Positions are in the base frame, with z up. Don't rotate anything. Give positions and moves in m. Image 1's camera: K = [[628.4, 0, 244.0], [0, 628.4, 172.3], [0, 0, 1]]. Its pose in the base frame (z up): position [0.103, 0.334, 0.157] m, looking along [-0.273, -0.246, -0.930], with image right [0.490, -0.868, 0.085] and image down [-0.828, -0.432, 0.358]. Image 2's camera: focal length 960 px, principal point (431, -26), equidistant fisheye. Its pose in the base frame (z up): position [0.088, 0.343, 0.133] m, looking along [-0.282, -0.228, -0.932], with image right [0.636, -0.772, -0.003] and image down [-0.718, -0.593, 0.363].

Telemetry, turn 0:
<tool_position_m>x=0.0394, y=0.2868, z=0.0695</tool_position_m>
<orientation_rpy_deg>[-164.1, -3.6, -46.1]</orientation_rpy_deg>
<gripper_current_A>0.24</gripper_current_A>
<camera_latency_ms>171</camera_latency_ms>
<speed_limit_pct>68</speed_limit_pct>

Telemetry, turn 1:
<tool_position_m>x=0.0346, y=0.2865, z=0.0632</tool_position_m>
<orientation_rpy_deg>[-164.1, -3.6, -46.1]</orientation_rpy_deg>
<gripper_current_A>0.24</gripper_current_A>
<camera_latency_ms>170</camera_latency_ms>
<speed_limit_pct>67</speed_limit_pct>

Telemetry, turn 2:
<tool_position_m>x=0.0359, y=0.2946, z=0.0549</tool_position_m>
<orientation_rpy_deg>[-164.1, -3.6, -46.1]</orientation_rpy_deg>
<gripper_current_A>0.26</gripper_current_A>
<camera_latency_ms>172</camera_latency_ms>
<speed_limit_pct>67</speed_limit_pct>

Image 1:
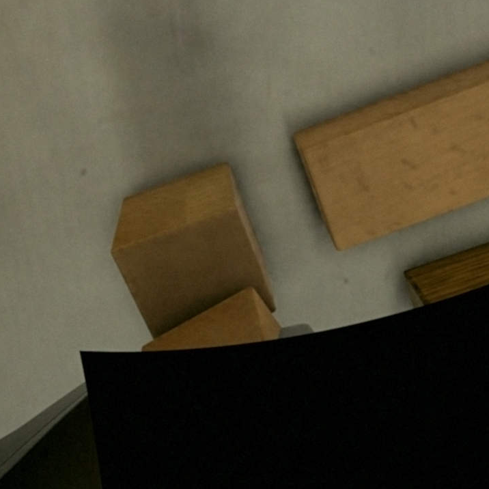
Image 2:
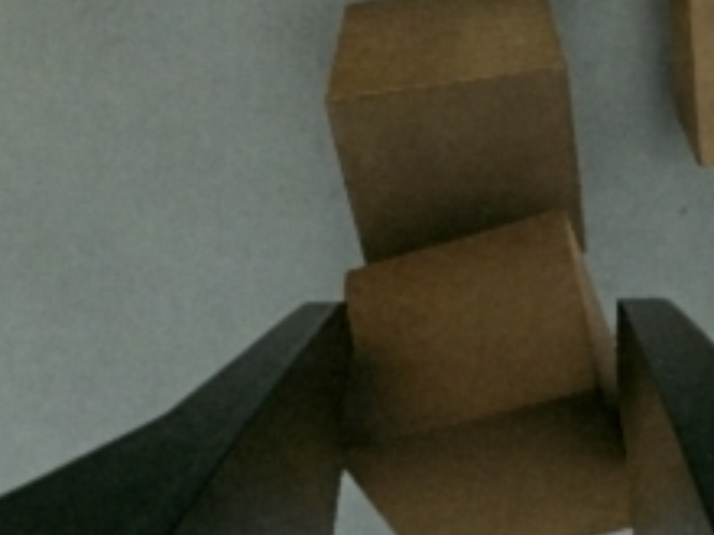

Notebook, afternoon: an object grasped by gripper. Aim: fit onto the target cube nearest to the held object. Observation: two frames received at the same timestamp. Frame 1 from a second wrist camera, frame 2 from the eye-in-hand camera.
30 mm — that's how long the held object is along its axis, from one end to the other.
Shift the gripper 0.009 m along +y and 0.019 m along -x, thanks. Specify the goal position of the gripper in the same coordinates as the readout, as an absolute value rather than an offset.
x=0.0169, y=0.3036, z=0.0549

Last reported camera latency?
172 ms

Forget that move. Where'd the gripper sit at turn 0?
x=0.0394, y=0.2868, z=0.0695

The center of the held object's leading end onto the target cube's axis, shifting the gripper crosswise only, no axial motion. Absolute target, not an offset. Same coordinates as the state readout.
x=0.0487, y=0.3099, z=0.0549
